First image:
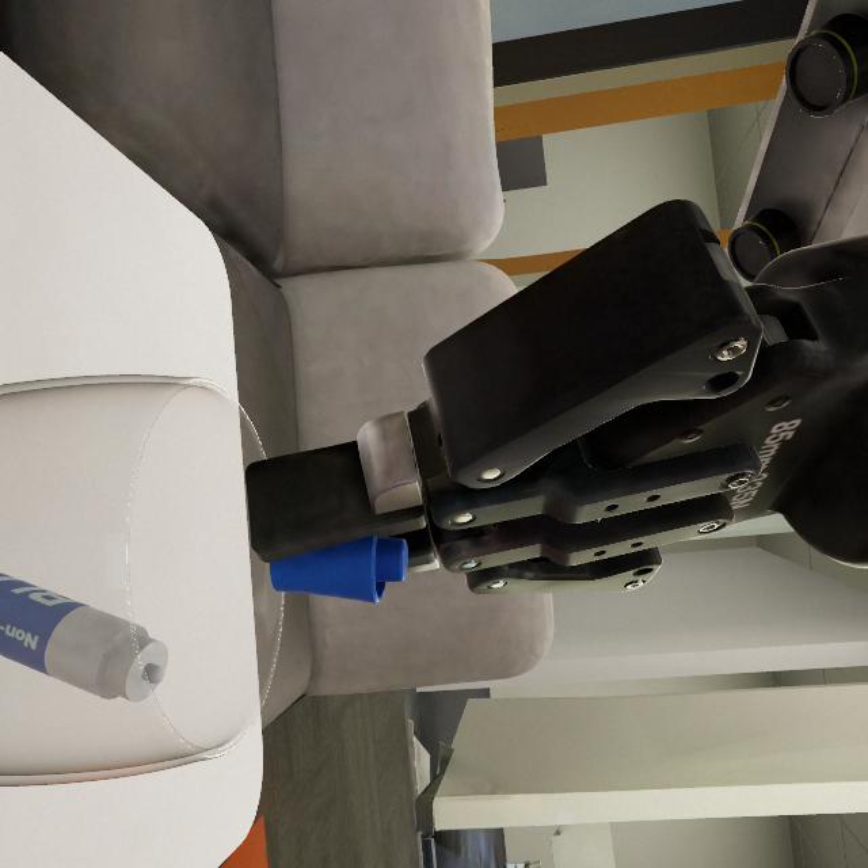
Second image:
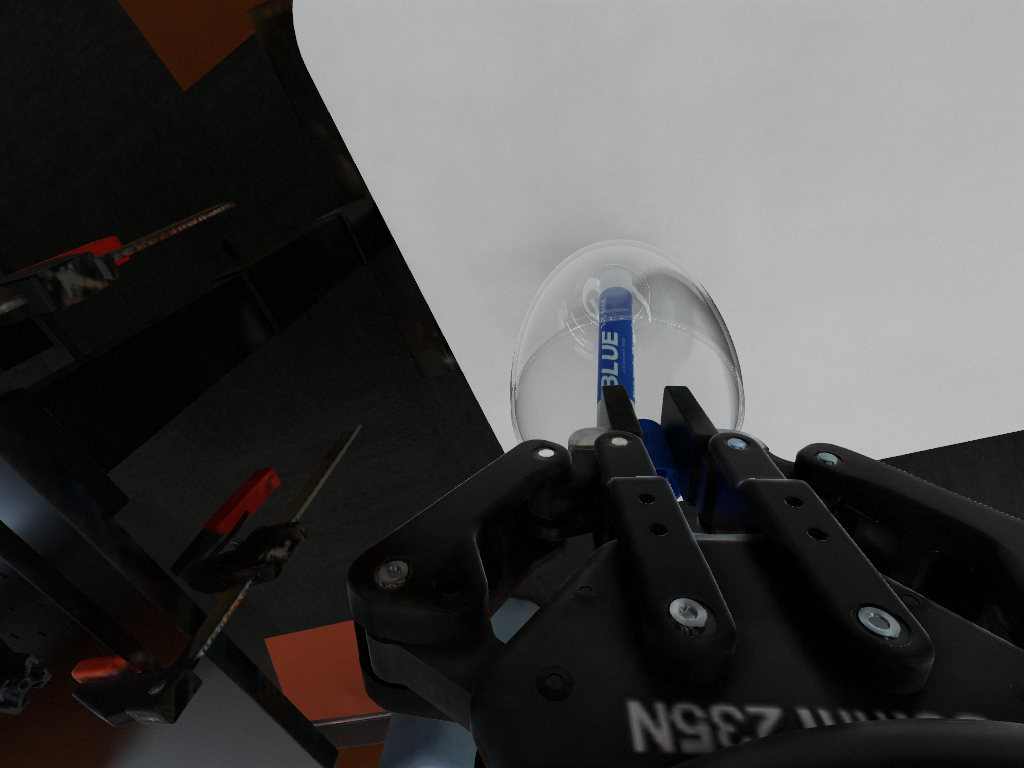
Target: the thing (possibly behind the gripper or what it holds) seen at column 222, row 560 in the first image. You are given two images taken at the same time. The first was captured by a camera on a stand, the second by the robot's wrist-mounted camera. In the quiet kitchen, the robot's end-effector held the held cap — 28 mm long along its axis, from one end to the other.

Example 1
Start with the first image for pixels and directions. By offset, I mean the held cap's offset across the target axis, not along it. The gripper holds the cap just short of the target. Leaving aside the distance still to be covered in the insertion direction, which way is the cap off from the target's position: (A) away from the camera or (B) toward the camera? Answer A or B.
A
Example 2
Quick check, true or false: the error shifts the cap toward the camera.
False
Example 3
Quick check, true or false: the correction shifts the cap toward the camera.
True
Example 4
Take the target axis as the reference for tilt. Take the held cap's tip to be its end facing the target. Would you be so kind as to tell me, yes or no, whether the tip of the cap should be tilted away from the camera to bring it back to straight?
Yes
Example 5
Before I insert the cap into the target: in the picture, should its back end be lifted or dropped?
Lifted
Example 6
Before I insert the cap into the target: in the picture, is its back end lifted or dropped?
Dropped
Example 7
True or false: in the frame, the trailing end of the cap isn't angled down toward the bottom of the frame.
False
